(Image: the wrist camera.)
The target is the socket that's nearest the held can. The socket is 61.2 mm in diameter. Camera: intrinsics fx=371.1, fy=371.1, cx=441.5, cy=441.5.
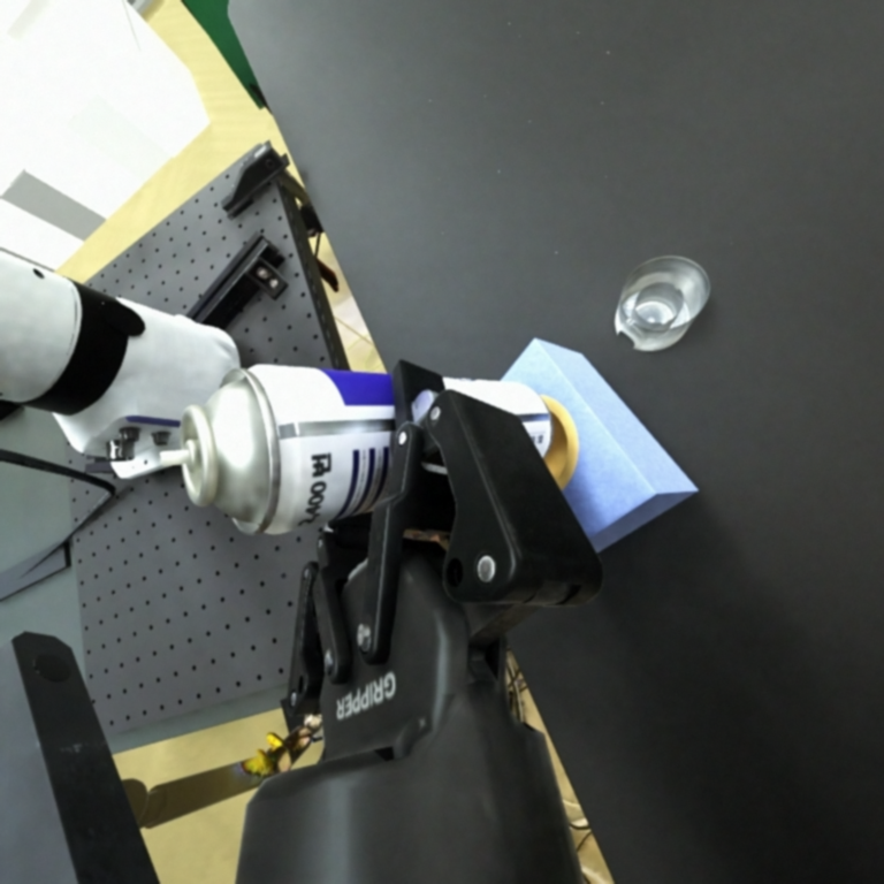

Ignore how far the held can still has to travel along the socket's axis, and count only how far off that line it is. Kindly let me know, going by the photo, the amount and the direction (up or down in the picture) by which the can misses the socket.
Up, 12 mm

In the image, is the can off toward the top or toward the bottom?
Top

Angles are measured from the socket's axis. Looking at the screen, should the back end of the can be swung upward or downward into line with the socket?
upward

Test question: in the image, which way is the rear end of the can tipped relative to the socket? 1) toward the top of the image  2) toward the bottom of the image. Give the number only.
2

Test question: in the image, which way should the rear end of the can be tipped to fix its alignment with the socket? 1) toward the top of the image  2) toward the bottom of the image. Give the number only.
1

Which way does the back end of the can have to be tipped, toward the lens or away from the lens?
Away from the lens

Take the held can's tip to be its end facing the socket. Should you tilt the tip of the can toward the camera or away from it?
toward

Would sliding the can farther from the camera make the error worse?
No
